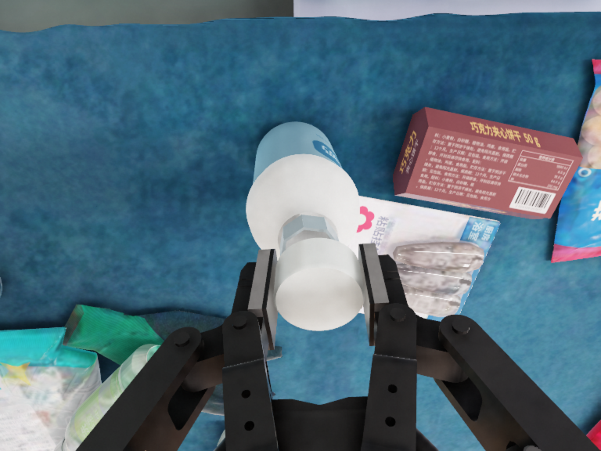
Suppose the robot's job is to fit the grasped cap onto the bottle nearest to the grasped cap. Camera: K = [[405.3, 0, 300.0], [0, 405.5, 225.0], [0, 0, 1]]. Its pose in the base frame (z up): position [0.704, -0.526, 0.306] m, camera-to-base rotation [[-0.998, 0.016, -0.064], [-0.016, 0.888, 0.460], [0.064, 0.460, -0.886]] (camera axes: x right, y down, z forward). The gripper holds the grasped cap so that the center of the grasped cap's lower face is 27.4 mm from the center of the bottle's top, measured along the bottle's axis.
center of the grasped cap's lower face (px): x=317, y=272
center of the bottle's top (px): x=310, y=253
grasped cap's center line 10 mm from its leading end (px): x=318, y=288
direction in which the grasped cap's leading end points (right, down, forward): [0.00, -0.56, 0.83]
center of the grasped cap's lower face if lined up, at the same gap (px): x=315, y=286
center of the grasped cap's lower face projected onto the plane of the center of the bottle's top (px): x=312, y=240
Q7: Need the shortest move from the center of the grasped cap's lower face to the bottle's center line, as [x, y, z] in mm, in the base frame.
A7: [0.7, 7.6, 0.0]
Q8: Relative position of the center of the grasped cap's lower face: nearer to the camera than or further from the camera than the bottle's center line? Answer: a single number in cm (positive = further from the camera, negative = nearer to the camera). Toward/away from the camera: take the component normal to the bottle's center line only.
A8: -0.7
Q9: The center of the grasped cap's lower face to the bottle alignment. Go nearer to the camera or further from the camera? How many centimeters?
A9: 0.7 cm further
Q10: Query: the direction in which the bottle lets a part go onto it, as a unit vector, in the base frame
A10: [0.00, 0.00, -1.00]
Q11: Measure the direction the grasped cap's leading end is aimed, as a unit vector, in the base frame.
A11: [-0.06, -0.12, -0.99]
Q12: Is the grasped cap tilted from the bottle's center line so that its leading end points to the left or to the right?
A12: right
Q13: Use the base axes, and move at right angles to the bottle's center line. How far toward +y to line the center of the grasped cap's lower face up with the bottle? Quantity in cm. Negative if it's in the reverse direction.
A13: 0.8
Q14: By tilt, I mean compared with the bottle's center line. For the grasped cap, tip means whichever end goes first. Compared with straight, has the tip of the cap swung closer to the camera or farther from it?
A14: closer
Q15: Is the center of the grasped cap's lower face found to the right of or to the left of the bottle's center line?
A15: right
